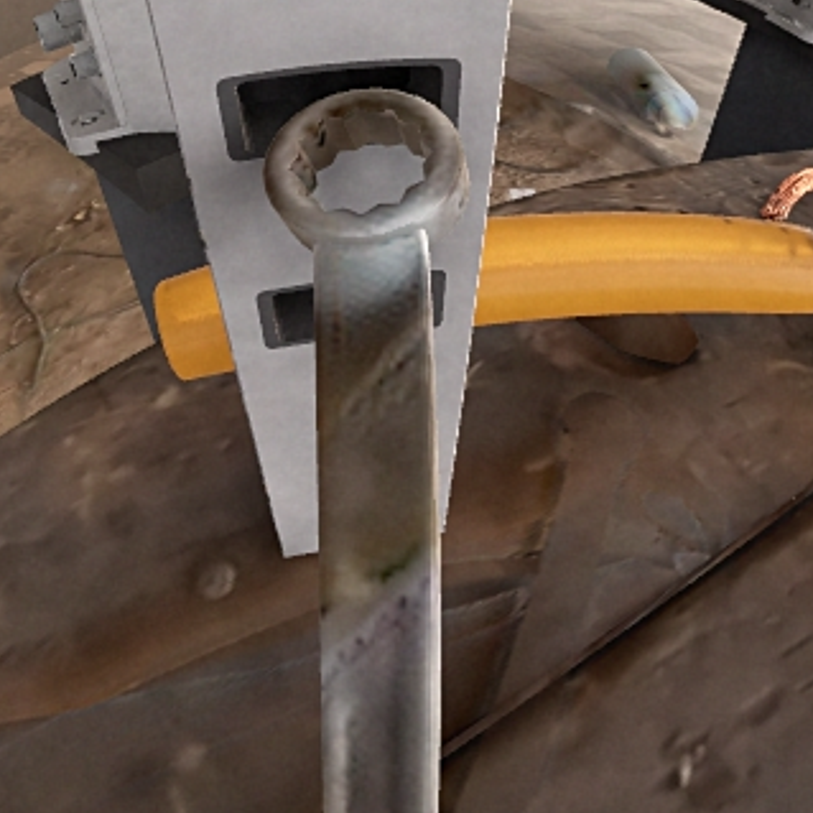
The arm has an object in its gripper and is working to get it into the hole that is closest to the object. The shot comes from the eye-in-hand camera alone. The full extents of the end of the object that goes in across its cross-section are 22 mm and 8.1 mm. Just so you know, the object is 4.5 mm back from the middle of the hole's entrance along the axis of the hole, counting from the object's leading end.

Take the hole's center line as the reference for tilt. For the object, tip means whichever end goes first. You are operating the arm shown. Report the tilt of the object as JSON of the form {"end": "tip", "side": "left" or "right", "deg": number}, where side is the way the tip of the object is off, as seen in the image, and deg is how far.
{"end": "tip", "side": "right", "deg": 17}

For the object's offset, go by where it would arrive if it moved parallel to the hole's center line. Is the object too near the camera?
Yes

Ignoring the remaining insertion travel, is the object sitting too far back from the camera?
No.

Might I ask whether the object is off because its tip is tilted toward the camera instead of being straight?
Yes

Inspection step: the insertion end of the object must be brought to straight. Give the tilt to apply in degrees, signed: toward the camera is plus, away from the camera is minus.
-23°

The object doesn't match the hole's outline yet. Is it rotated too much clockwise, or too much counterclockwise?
It's rotated too much counterclockwise.

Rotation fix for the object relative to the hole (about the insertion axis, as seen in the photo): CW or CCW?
CW

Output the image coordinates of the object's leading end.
[363, 106]

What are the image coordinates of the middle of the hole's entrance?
[342, 106]

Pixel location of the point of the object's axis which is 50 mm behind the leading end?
[364, 501]

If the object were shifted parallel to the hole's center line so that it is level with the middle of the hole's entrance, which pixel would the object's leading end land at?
[357, 93]
